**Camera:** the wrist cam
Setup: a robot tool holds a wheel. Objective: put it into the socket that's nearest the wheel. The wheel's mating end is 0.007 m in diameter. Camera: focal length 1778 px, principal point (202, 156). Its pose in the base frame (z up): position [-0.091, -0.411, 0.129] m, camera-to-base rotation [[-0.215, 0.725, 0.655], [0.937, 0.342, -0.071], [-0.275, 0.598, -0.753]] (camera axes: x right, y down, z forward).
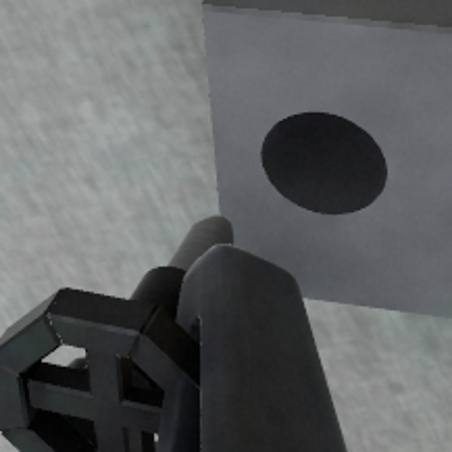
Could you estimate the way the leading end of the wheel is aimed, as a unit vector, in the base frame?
[0.04, 0.09, -1.00]
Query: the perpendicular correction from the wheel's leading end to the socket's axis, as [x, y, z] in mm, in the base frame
[1.6, 7.0, 0.0]
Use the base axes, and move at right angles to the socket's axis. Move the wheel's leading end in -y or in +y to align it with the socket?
+y
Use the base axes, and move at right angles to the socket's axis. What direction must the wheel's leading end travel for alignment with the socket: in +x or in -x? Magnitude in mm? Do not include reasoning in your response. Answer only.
1.6 mm +x
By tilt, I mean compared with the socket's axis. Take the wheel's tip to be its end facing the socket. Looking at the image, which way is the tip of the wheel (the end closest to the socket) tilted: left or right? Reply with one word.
right
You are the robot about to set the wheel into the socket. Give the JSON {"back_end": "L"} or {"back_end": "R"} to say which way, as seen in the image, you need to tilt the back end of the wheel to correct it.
{"back_end": "R"}
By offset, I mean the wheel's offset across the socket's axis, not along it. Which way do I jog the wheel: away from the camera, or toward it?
away
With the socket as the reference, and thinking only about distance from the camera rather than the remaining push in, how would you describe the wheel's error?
Closer to the camera than the target
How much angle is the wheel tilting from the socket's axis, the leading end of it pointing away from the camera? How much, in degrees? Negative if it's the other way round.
2
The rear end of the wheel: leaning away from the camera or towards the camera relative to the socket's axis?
towards
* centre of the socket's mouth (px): (323, 164)
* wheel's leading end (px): (220, 225)
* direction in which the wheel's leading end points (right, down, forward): [0.35, -0.54, 0.77]
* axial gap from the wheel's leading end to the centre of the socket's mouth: 15.3 mm
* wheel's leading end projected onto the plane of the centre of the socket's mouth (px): (261, 128)
